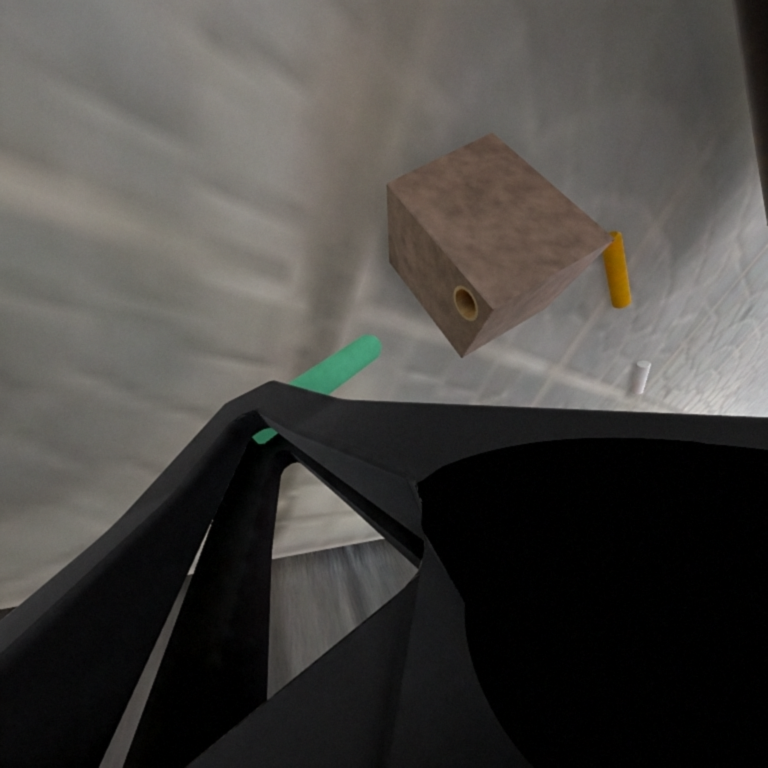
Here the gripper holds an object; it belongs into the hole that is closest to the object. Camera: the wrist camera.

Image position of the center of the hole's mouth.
(465, 303)
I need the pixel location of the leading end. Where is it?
(376, 342)
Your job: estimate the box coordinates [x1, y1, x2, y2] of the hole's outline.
[455, 289, 475, 317]
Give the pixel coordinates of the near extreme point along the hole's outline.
(473, 299)
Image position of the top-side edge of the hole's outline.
(458, 289)
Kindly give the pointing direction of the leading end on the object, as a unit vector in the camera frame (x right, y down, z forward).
[0.71, -0.57, 0.40]
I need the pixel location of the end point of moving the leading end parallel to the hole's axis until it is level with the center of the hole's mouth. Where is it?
(454, 299)
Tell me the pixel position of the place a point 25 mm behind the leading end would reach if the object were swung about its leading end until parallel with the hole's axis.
(307, 380)
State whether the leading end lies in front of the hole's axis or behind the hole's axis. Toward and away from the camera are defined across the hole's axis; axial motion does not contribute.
behind
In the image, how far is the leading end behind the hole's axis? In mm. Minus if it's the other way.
5.0
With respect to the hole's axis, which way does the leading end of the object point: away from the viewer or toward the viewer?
away
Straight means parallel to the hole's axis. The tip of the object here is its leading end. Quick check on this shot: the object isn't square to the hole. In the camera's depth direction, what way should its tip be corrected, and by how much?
Toward the camera, 19°
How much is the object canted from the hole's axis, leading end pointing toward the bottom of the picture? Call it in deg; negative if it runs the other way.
-5
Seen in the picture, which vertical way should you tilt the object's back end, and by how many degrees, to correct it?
Up, 5°
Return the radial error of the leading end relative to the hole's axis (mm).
5.9 mm
